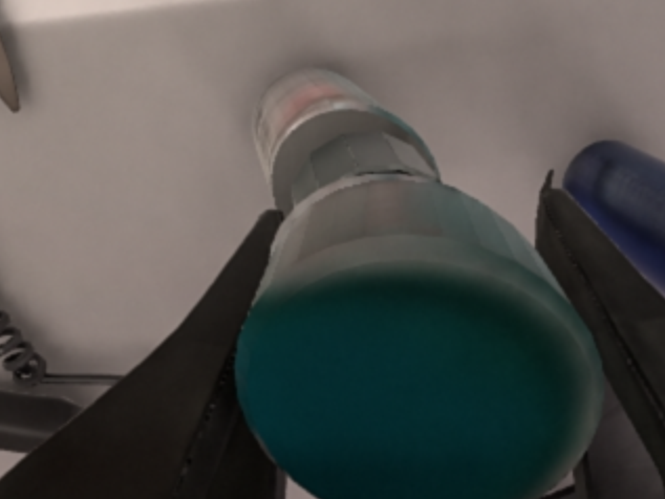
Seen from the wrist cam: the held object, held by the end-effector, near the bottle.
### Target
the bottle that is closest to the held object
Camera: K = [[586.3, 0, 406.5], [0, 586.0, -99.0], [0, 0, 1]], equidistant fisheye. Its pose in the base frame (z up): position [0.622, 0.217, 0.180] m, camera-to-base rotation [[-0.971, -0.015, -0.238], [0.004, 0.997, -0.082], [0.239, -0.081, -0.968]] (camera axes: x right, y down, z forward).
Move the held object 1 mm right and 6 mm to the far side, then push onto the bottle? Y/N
No. Swing the held object's back end 12° right and 11° to the far side, pivoting on its leading end. Then make that move, and push it straight on.
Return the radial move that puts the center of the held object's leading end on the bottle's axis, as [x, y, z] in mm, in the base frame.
[-3.2, 4.8, 0.0]
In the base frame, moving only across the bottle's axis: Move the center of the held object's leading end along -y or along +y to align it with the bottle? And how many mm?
+y, 5 mm
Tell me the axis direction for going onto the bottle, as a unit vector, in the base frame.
[0.00, 0.00, -1.00]
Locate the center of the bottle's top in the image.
(382, 238)
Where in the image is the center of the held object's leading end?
(409, 317)
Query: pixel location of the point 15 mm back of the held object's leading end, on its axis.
(405, 380)
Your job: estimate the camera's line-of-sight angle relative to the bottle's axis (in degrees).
30°
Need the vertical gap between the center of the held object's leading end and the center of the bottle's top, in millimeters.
33 mm
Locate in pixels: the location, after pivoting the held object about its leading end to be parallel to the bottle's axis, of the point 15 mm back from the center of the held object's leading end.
(442, 387)
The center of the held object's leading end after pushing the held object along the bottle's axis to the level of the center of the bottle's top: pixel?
(364, 217)
